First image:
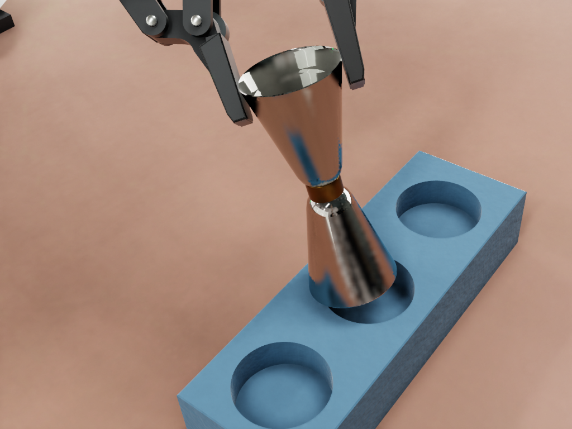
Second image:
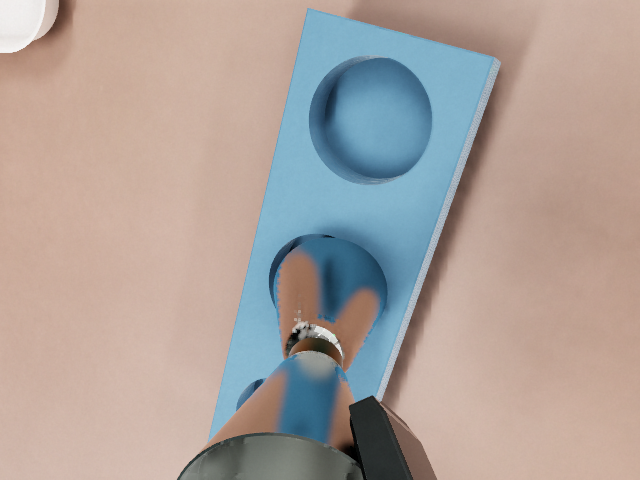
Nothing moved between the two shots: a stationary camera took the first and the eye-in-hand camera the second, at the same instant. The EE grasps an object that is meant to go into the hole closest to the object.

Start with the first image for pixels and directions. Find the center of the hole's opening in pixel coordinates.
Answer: [367, 287]
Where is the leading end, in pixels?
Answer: [352, 277]
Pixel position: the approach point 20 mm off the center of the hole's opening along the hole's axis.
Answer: [367, 260]
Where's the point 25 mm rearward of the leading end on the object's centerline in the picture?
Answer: [340, 238]
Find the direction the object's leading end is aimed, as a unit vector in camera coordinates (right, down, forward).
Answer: [0.28, 0.80, 0.53]
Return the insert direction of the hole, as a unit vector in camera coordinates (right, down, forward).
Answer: [0.08, 0.73, 0.68]
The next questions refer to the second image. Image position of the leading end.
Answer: [330, 291]
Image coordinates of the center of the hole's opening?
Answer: [320, 289]
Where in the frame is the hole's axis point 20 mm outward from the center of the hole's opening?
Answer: [302, 306]
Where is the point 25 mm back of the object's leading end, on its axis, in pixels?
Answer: [324, 320]
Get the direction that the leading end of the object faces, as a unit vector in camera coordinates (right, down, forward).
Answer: [0.10, -0.32, 0.94]
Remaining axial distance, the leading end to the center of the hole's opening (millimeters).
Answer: 8 mm
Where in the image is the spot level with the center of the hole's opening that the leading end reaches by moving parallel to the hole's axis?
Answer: [336, 285]
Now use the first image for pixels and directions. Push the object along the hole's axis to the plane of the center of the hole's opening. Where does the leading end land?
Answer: [352, 287]
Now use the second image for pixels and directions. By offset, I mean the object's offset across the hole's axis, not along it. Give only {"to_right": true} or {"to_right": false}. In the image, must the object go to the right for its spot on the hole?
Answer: {"to_right": false}
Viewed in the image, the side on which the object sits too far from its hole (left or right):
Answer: Right
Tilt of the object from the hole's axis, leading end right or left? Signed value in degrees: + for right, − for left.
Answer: -15
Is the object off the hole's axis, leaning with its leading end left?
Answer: Yes
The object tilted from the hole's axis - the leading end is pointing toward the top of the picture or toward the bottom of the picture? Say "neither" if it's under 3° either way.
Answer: Up
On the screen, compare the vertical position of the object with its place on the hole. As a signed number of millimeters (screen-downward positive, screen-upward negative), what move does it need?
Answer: +3 mm
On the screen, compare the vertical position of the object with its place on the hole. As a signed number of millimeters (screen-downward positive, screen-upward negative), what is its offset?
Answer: -3 mm
